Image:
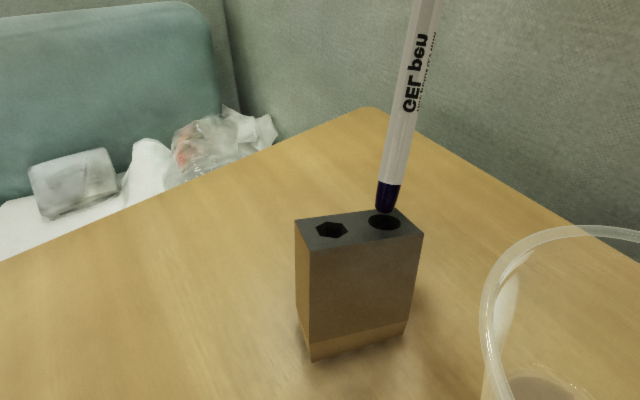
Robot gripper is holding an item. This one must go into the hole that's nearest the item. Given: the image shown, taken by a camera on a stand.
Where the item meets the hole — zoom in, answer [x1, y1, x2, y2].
[290, 110, 450, 270]
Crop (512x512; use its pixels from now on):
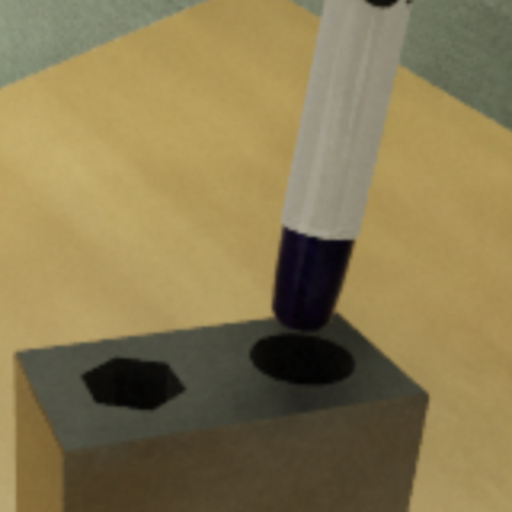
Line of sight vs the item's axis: 70.2 degrees
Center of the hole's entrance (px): [301, 358]
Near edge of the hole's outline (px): [298, 384]
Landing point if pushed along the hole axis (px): [296, 343]
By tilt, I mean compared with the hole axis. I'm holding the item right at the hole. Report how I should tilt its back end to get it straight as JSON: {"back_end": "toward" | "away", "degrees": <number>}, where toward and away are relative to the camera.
{"back_end": "toward", "degrees": 7.4}
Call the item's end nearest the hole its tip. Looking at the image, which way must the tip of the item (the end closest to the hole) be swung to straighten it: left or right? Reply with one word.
right
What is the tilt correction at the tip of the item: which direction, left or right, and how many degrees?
Right, 5.2°
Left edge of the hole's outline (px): [249, 351]
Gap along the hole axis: 2.4 mm
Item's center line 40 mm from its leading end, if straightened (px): [332, 35]
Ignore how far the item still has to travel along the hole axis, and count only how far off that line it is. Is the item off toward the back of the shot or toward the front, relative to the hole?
Toward the back
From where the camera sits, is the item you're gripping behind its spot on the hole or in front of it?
Behind
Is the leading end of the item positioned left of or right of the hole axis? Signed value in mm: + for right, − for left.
-1.0
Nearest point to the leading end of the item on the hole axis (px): [303, 343]
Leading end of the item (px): [298, 327]
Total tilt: 9.0 degrees
